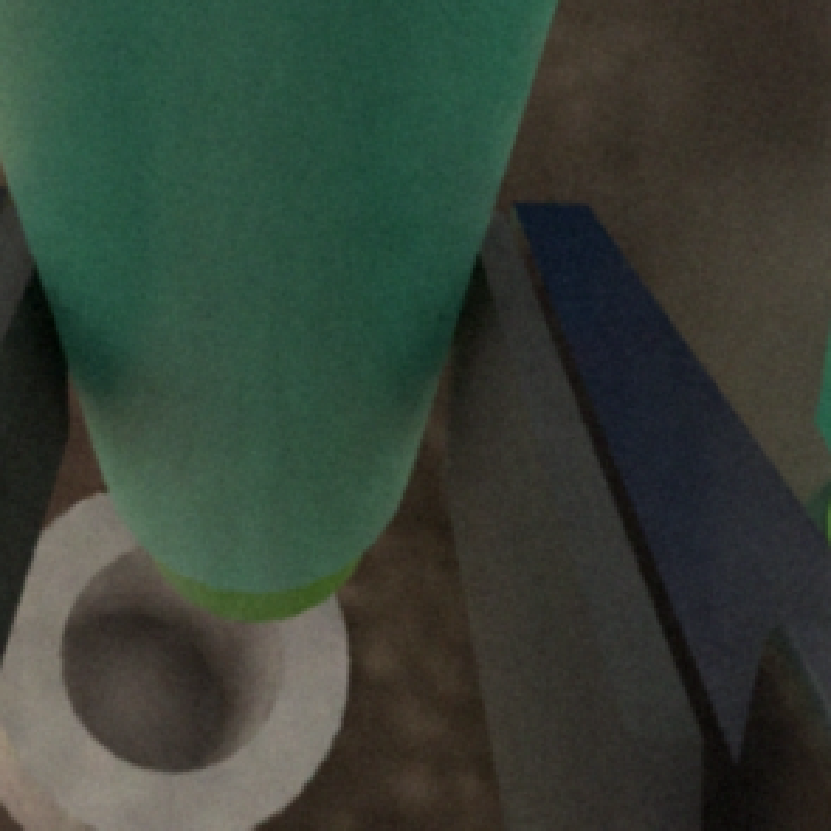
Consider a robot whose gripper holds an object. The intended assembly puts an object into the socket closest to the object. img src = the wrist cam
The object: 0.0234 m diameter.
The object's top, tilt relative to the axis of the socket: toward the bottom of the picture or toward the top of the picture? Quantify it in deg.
up, 1°
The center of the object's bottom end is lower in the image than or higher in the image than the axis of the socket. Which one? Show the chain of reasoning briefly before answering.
Bottom at (256, 510), socket at (174, 654)
Gap along the axis ≈ 34.7 mm
Pushed straight in, it lands at (190, 593)
Its miss has a component of 61.8 px toward the top of the picture
Scale that way ≈ 9.32 px/mm
Offset = 61.8 / 9.32 = 6.6 mm
Answer: higher
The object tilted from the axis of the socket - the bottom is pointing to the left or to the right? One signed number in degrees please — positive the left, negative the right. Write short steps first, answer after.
Bottom at (256, 510)
50 mm back along its center line: (255, 244)
If it were straight, that would be at (447, 273)
The difference has a component of 187.3 px to the left
At about 17.74 px/mm, that's 187.3 / 17.74 = 10.6 mm
Its top leans asin(10.6 / 50) = 12° that way, so its bottom points to the right
Answer: -12
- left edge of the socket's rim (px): (60, 650)
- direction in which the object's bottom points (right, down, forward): [0.00, 0.41, 0.91]
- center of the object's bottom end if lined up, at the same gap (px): (238, 585)
